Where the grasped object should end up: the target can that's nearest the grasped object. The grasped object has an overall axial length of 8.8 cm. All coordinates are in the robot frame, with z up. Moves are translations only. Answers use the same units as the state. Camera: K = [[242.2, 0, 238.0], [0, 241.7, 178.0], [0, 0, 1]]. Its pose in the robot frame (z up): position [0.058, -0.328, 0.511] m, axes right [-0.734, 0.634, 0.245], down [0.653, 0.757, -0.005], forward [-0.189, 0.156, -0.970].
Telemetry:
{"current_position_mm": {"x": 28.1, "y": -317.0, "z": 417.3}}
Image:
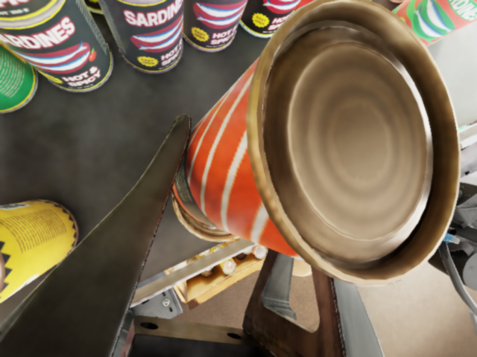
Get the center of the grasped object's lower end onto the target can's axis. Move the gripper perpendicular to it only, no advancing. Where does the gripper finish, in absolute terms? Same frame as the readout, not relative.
{"x": 33.0, "y": -308.3, "z": 417.3}
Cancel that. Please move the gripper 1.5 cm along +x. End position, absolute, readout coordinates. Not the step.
{"x": 43.1, "y": -317.0, "z": 417.3}
